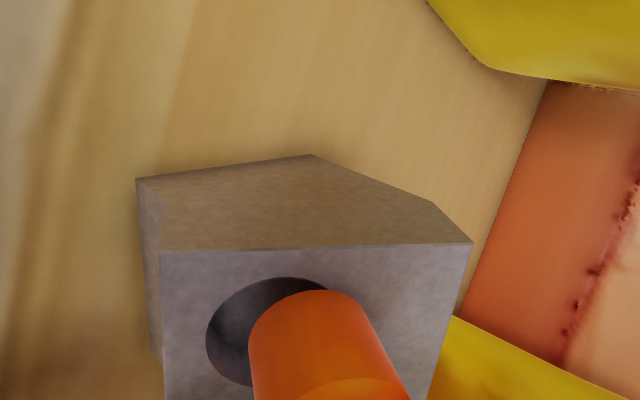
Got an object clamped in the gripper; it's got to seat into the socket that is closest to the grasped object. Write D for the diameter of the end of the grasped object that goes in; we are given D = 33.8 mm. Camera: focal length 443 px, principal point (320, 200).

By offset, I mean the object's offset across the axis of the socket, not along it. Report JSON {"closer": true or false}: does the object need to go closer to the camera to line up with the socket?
{"closer": true}
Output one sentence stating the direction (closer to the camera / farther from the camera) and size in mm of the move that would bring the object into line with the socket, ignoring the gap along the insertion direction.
Move it 4 mm closer to the camera.
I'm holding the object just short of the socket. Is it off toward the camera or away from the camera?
It's off away from the camera.
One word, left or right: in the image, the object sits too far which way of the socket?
right
